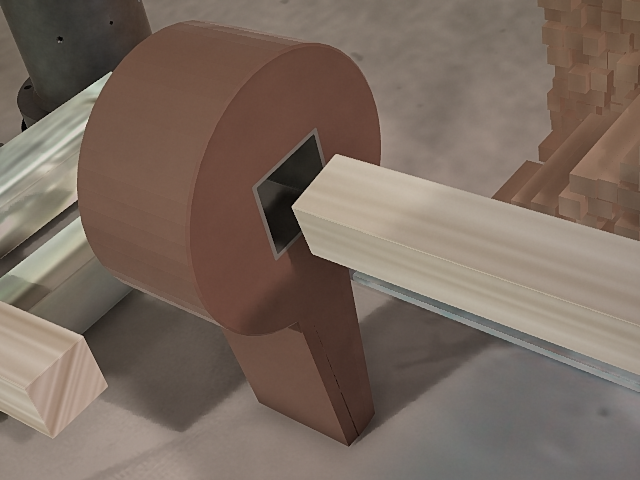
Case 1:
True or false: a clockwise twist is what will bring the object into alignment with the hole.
True
